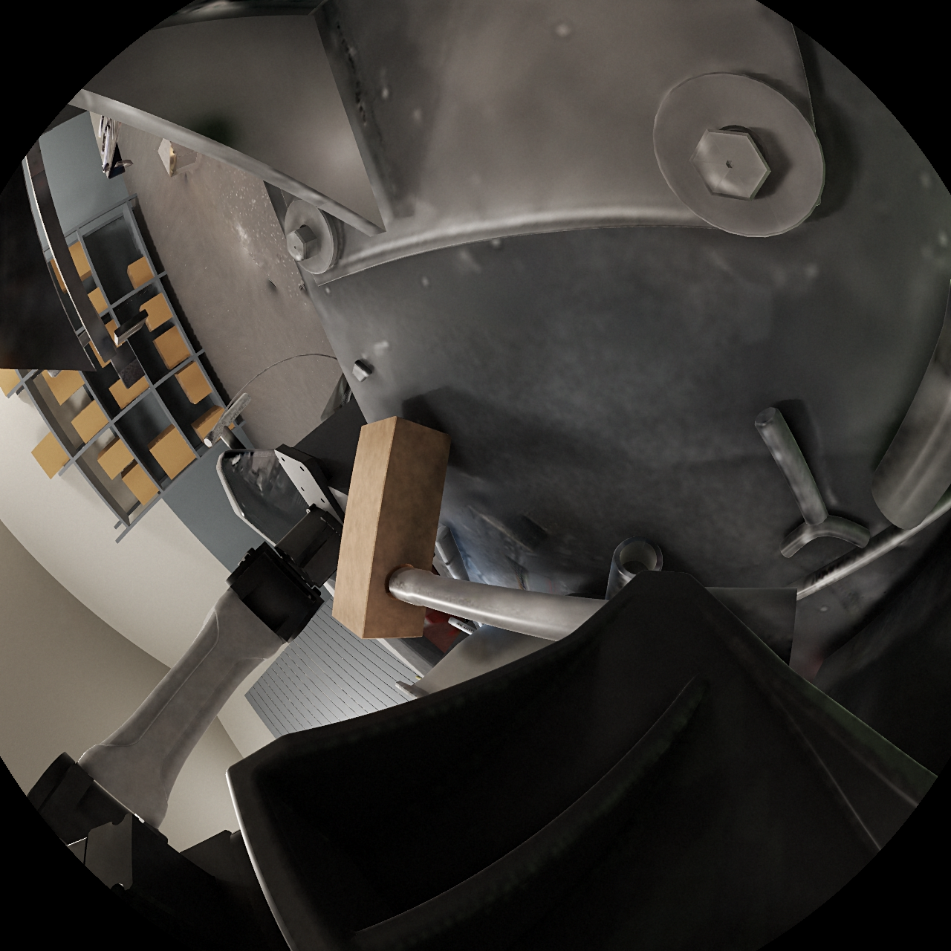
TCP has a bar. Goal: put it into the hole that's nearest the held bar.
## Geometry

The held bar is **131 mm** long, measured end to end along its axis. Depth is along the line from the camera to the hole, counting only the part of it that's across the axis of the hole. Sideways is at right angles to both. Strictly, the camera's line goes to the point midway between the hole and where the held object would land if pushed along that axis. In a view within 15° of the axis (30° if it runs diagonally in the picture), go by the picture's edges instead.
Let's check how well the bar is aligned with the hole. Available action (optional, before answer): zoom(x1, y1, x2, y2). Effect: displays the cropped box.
zoom(330, 510, 490, 670)
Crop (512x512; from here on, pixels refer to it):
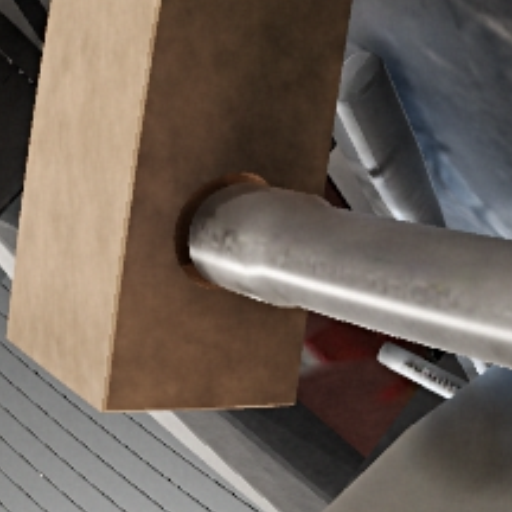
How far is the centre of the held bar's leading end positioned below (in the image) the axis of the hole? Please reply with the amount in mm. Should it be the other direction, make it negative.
0
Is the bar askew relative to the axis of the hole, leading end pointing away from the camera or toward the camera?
away
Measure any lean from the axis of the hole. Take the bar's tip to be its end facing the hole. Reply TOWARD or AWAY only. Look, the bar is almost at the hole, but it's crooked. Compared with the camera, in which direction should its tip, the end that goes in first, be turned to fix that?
TOWARD
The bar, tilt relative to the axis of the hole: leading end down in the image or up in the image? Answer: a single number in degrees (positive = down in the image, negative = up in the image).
4
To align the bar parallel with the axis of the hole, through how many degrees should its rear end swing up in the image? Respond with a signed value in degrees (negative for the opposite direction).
-4
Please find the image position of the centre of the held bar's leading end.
(237, 233)
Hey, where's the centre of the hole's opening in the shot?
(228, 229)
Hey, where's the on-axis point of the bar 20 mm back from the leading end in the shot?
(328, 256)
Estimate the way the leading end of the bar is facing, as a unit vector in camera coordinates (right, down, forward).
[-0.66, 0.10, 0.74]
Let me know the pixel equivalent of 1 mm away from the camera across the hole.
6.6
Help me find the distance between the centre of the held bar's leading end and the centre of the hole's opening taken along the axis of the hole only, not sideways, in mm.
2 mm
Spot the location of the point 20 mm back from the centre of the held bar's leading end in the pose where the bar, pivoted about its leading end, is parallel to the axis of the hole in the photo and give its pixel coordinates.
(330, 269)
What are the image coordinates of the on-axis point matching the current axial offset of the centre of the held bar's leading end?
(237, 232)
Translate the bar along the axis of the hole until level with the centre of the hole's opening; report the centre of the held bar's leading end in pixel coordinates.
(228, 230)
